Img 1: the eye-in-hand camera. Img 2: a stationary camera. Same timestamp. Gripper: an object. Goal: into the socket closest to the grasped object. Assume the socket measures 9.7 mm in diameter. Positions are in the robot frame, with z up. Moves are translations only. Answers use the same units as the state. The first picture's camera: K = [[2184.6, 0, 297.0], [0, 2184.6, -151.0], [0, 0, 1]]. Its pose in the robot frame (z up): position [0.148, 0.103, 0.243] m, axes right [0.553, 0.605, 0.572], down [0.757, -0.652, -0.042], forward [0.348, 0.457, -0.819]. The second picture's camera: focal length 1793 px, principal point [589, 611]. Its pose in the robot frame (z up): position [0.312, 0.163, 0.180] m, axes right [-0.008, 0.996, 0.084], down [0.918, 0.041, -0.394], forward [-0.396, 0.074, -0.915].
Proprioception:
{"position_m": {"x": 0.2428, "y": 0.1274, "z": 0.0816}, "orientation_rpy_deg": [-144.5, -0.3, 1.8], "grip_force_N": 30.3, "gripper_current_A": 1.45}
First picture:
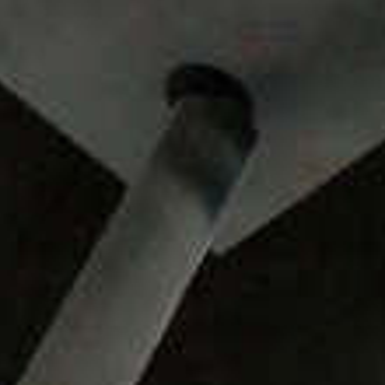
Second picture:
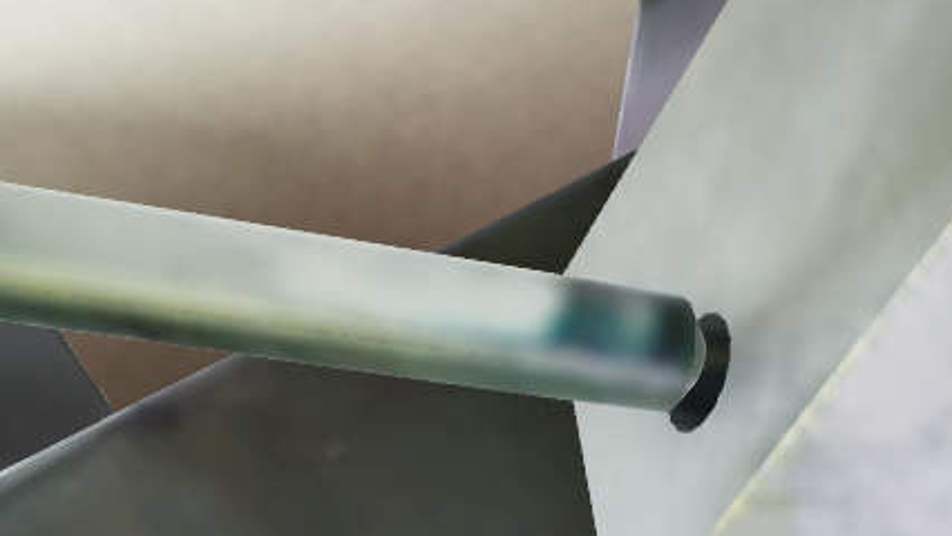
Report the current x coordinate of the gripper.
0.2428 m

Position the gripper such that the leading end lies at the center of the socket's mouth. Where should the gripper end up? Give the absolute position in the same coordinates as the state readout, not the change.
{"x": 0.2422, "y": 0.1281, "z": 0.0784}
